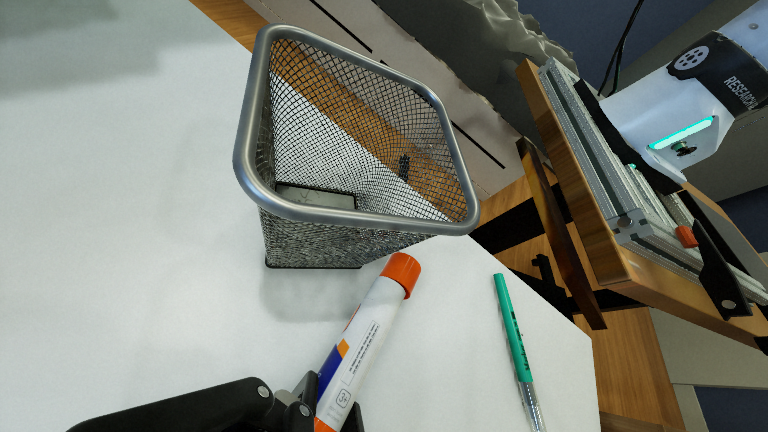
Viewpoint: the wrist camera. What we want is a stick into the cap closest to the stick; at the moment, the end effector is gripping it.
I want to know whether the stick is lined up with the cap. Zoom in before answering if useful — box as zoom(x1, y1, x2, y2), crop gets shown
zoom(250, 202, 480, 432)
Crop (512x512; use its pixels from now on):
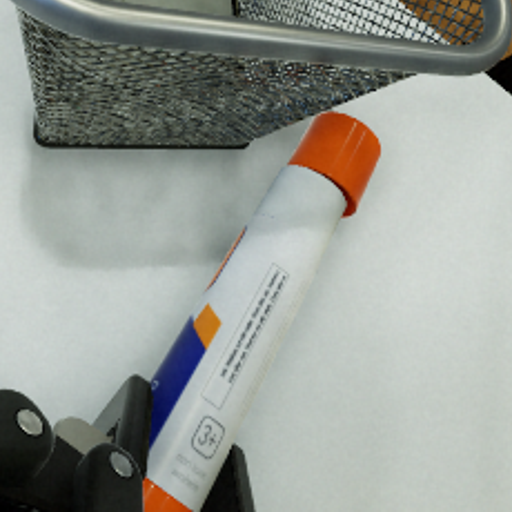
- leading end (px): [312, 190]
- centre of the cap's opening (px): [318, 192]
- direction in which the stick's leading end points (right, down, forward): [0.46, -0.62, 0.63]
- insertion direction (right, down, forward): [0.44, -0.64, 0.64]
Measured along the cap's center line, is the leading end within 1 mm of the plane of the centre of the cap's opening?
yes
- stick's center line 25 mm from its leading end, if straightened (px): [277, 258]
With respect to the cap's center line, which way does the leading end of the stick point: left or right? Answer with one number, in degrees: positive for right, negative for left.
2
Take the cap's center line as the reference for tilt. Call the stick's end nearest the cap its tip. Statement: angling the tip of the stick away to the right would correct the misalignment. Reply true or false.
false
